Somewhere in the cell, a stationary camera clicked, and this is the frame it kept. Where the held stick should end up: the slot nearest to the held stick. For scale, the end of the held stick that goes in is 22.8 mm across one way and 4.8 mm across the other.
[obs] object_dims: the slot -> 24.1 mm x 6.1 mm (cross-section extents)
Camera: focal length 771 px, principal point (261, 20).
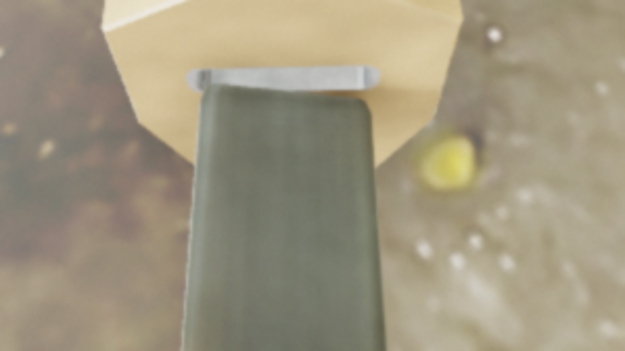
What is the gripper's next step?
Roll the held stick 13° anticlockwise, as seen from its rear end. Then guide it straight in.

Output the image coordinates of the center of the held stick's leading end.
(286, 96)

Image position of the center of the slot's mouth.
(283, 79)

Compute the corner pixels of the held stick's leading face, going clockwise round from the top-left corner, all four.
(204, 79), (372, 97), (363, 112), (200, 96)

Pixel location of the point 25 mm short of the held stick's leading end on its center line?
(285, 288)

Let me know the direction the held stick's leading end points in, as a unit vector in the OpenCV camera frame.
[0.02, -0.83, 0.56]

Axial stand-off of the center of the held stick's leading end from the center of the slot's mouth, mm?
3 mm

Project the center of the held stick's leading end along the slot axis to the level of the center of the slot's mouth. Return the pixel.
(286, 79)
